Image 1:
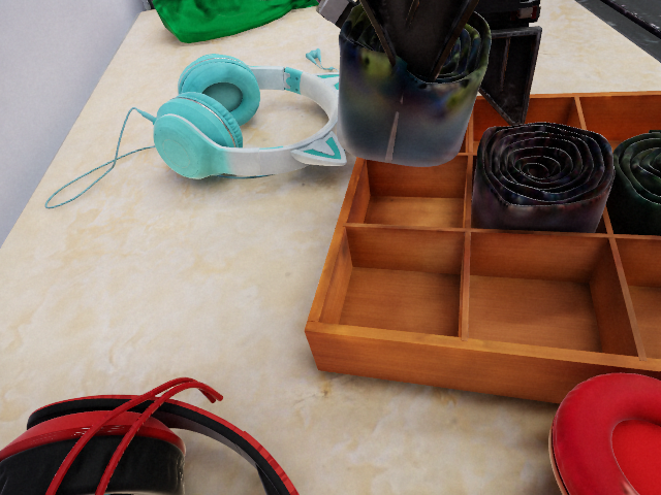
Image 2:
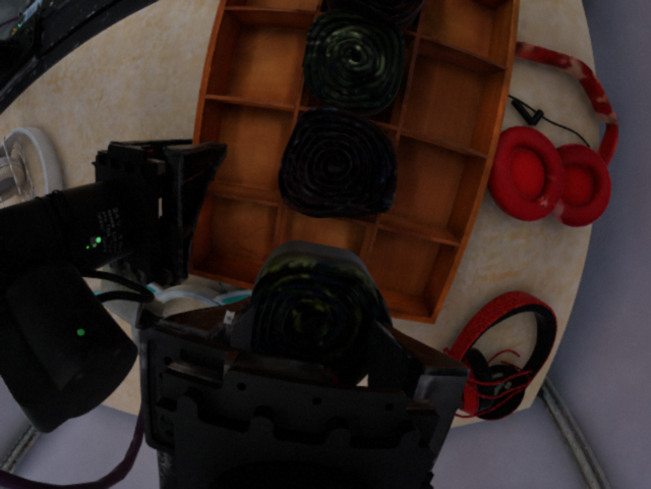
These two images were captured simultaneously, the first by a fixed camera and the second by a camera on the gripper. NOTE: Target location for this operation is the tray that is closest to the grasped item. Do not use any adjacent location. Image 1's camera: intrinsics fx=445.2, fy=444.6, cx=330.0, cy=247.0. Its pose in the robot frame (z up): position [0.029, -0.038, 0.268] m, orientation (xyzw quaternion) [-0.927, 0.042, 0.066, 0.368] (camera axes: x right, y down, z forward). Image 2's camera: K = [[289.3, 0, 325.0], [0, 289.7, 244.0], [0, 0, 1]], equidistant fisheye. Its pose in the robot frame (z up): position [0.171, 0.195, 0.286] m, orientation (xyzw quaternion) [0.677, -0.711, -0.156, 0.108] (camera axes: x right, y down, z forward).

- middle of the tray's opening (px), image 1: (409, 187)
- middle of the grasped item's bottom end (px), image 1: (400, 126)
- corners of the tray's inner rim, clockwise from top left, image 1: (364, 155), (468, 155), (466, 228), (345, 223)
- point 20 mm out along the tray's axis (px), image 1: (409, 166)
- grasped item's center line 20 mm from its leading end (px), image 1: (405, 100)
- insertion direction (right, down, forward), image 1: [0.15, 0.68, 0.72]
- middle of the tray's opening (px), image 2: (319, 259)
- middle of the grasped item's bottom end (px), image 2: (314, 295)
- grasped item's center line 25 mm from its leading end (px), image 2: (314, 309)
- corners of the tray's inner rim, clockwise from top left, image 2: (282, 208), (374, 226), (352, 305), (271, 288)
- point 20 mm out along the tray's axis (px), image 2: (317, 269)
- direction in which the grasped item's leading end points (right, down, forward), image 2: [-0.03, -0.20, 0.98]
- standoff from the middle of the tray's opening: 53.3 mm
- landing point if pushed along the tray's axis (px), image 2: (319, 264)
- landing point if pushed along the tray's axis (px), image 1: (403, 188)

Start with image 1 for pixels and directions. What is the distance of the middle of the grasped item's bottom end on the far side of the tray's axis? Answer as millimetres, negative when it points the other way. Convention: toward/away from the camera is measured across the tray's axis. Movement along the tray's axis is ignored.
-0.5

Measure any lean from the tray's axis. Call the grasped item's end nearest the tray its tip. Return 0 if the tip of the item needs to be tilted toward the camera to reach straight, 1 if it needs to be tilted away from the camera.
0

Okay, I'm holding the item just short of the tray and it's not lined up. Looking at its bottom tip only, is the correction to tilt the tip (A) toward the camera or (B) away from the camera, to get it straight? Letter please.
A

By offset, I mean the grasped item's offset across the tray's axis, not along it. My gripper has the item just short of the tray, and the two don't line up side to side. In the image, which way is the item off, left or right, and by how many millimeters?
Left, 4.9 mm

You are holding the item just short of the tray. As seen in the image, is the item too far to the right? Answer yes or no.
No

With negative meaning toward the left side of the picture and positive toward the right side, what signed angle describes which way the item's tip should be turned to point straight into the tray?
+11°

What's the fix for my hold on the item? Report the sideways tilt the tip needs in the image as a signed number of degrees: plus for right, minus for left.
11°
